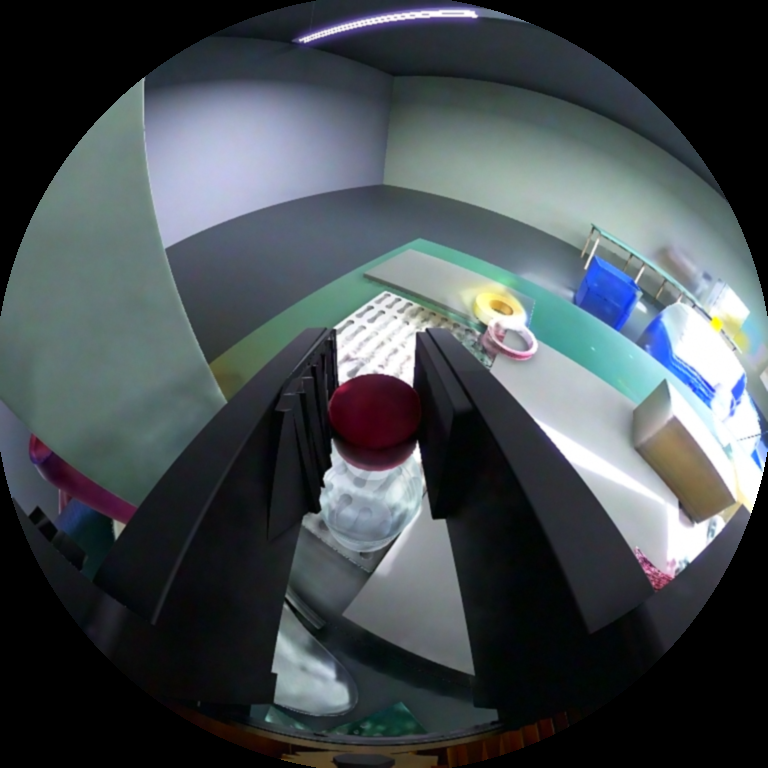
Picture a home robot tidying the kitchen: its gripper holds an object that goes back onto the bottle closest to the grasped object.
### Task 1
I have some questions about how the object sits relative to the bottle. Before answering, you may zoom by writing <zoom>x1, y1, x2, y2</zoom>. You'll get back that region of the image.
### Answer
<zoom>260, 390, 450, 580</zoom>
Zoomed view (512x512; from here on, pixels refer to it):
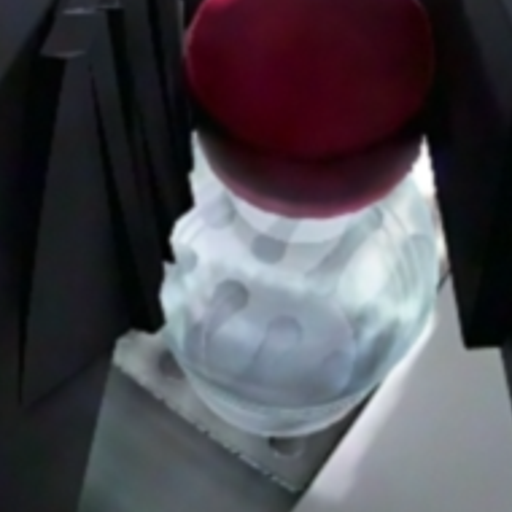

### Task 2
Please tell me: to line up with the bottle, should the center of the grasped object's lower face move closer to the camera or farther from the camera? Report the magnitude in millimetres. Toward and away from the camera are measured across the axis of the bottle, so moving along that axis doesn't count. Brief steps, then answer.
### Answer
Bottom at (310,119), bottle at (301,172)
Gap along the axis ≈ 25.8 mm
Pushed straight on, it lands at (300,207)
Its miss has a component of 34.6 px closer to the camera
Scale that way ≈ 6.29 px/mm
Offset = 34.6 / 6.29 = 5.5 mm
=> Farther, 5.5 mm

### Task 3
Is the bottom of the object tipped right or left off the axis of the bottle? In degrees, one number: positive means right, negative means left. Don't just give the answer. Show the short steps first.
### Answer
Bottom at (310,119)
10 mm back along its center line: (310,67)
If it were straight, that would be at (316,69)
The difference has a component of 6.5 px left
At about 10.02 px/mm, that's 6.5 / 10.02 = 0.6 mm
Its rear end leans asin(0.6 / 10) = 3° that way, so its bottom points right
=> 3
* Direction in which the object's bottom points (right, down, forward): [-0.02, 0.67, 0.74]
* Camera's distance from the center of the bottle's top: 10.6 cm
